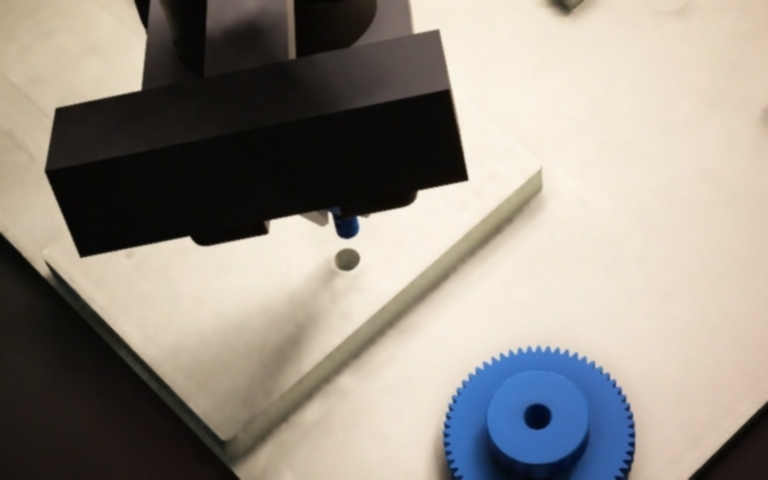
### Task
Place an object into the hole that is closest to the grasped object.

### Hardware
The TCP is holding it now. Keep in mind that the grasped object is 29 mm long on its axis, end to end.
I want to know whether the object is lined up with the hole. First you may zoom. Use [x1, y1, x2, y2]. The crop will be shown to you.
[310, 200, 410, 300]
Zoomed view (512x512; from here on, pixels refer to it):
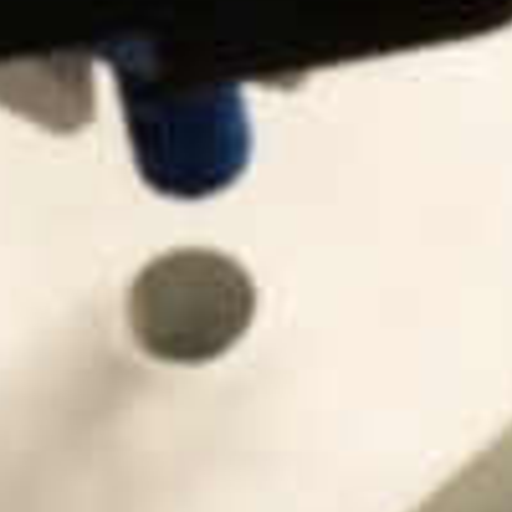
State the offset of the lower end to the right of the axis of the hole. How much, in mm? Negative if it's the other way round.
3.0
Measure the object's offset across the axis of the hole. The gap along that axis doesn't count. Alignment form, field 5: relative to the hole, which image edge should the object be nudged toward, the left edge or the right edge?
Left edge
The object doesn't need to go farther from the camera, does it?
No, it doesn't.
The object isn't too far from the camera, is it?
Yes, it is.
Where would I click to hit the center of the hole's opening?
(189, 304)
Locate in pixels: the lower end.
(193, 150)
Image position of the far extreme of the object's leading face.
(180, 100)
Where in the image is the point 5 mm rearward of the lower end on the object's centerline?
(185, 113)
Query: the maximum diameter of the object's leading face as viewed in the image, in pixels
121
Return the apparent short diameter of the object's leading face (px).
103
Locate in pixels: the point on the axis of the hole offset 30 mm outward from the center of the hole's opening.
(126, 71)
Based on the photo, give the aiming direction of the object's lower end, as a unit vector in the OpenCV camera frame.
[0.10, 0.49, 0.86]
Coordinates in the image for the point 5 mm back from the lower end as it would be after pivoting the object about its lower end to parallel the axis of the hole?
(183, 111)
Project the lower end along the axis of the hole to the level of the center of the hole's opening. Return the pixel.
(215, 233)
